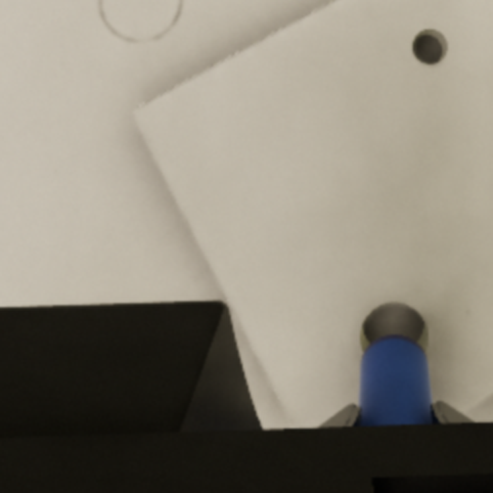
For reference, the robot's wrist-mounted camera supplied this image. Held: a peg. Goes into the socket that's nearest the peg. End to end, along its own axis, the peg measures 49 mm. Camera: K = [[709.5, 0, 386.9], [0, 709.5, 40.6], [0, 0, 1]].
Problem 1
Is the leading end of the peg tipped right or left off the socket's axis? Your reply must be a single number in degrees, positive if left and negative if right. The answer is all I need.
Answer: -1
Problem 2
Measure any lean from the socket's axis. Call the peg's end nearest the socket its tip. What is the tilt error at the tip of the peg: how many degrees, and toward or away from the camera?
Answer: 13° toward the camera
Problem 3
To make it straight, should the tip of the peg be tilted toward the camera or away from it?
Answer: The tip should be tilted 13° away from the camera.
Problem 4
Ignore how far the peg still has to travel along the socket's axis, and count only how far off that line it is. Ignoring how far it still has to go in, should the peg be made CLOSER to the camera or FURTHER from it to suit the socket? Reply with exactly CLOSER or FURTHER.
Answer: CLOSER
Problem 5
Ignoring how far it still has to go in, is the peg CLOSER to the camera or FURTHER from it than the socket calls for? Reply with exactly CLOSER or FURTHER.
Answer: FURTHER
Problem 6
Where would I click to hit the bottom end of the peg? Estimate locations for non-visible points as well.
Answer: (394, 365)
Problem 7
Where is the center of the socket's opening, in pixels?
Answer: (394, 337)
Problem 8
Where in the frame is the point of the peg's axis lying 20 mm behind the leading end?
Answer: (395, 422)
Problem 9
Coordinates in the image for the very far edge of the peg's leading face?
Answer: (396, 396)
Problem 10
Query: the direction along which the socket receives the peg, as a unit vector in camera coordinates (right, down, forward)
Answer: [-0.01, 0.09, 1.00]
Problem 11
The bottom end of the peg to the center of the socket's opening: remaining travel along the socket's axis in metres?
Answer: 0.009 m
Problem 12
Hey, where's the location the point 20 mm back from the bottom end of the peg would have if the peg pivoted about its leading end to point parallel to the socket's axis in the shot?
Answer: (396, 399)
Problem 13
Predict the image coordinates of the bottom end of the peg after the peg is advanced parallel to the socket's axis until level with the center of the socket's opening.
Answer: (393, 352)
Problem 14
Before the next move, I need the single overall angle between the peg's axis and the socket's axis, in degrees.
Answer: 13°
